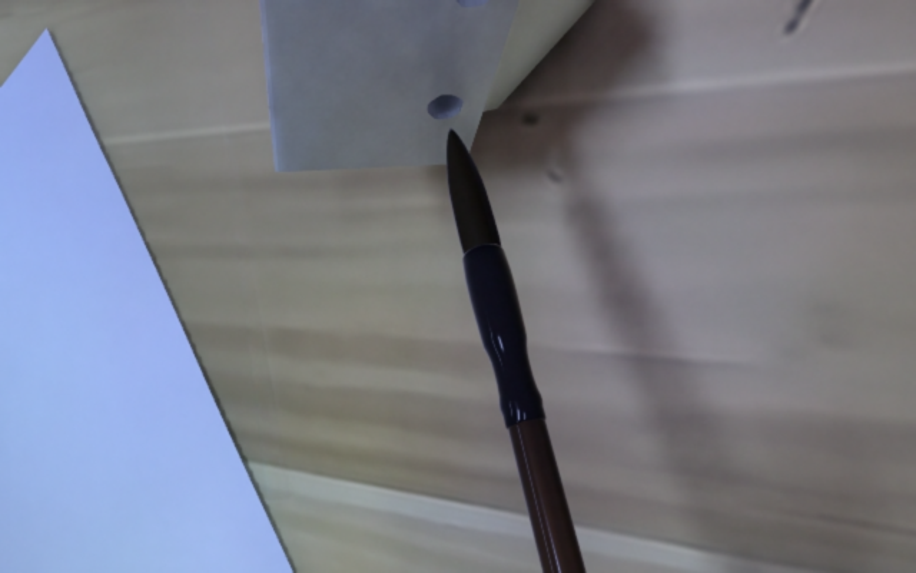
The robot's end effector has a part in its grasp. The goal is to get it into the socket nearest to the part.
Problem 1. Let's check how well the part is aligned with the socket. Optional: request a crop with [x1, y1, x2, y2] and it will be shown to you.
[360, 50, 540, 230]
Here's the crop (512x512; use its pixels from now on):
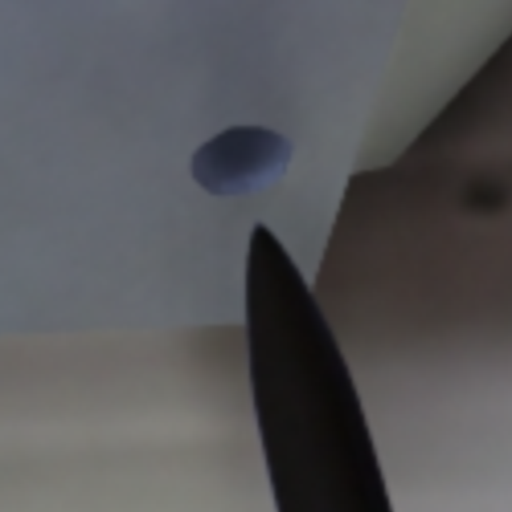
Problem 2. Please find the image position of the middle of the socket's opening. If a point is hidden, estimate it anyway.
(241, 161)
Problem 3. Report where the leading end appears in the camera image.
(257, 223)
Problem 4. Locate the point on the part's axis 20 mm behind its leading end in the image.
(307, 417)
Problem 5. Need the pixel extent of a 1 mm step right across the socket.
12.2
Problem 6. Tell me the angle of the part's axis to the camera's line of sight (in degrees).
52°
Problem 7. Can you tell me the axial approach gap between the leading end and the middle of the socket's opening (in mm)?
1 mm
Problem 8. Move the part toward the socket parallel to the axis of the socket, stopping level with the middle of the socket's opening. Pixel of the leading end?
(254, 210)
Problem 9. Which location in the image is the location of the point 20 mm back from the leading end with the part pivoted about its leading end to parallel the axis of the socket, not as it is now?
(304, 419)
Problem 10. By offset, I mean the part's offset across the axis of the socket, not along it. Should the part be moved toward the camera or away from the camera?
toward the camera
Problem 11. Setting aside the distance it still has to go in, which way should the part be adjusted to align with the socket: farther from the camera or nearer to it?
Nearer
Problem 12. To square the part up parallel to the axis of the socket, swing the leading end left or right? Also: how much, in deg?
Right, 1°
